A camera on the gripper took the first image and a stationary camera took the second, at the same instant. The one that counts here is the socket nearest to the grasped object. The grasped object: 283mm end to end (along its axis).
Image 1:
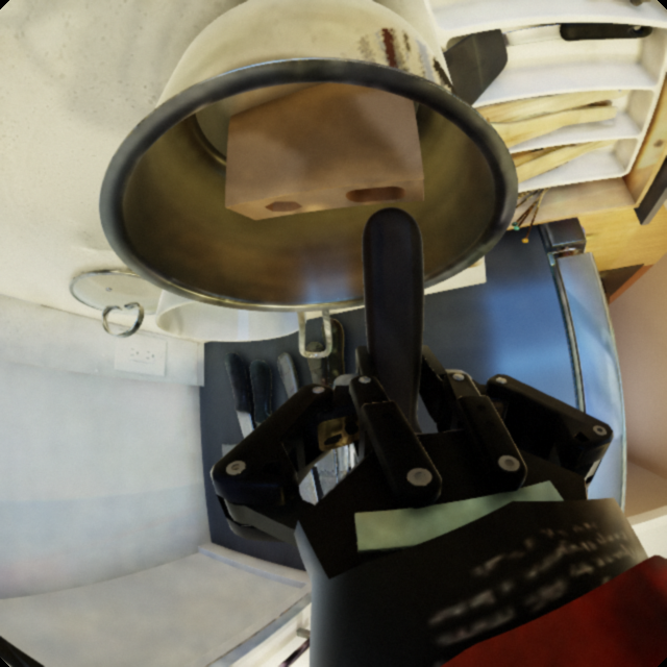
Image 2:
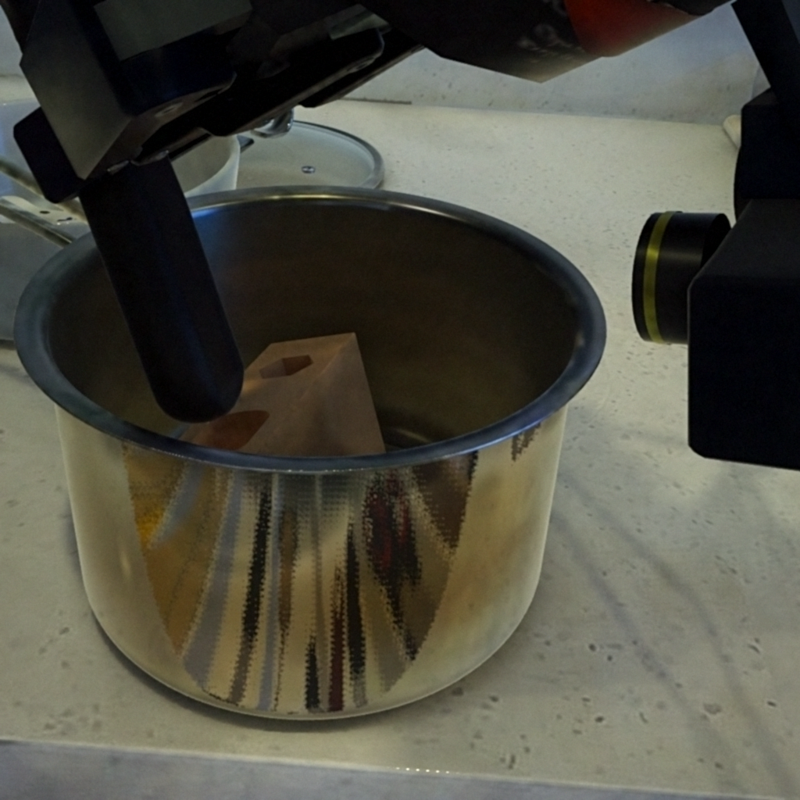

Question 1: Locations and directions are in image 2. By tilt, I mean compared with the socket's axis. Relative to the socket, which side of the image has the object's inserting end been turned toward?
Right
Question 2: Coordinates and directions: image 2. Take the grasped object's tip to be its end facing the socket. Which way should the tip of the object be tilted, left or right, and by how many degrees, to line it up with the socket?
Left, 3 degrees
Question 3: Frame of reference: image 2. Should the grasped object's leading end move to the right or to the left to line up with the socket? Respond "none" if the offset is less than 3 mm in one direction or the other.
none
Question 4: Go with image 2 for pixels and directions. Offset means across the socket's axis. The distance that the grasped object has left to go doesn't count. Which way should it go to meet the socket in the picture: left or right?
Right
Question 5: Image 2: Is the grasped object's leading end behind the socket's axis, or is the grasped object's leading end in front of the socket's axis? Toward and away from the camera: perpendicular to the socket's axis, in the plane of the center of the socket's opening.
in front
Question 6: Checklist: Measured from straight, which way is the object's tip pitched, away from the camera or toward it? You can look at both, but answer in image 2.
The tip is pitched 3° toward the camera.
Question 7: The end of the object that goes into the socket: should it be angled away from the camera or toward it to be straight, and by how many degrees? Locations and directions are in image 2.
Away from the camera, 3°
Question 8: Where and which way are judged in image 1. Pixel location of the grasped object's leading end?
[390, 207]
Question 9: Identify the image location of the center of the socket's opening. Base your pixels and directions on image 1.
[376, 194]
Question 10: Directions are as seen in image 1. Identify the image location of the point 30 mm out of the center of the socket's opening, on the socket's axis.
[379, 252]
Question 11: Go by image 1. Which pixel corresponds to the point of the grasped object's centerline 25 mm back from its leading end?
[392, 257]
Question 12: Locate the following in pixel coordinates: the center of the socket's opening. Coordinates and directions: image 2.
[227, 432]
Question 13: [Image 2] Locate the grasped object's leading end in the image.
[214, 418]
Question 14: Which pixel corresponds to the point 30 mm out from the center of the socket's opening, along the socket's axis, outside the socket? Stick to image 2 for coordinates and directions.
[197, 340]
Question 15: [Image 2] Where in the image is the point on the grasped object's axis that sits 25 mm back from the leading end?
[183, 338]
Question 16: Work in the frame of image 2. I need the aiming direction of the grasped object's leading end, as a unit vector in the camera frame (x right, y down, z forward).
[0.29, 0.90, 0.34]
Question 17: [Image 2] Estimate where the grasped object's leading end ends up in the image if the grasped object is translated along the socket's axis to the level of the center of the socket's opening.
[222, 442]
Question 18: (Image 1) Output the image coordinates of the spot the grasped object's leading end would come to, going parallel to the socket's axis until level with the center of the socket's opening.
[388, 192]
